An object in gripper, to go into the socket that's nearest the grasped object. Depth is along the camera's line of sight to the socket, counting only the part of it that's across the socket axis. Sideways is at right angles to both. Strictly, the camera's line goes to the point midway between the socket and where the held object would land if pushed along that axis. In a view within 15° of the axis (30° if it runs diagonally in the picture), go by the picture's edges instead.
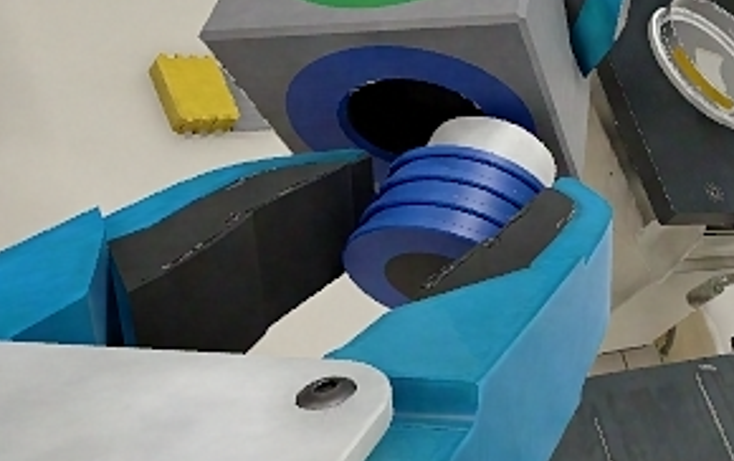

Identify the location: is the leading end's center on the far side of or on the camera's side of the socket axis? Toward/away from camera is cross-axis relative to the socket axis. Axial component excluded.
far side
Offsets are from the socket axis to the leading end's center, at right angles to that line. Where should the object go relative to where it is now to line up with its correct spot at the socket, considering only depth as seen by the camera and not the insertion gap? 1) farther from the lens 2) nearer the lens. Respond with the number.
2
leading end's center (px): (495, 156)
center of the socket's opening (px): (416, 126)
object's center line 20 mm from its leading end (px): (468, 216)
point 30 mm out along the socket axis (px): (390, 226)
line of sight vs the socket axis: 52°
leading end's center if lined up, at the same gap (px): (413, 139)
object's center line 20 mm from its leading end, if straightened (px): (484, 220)
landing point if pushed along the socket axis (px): (497, 144)
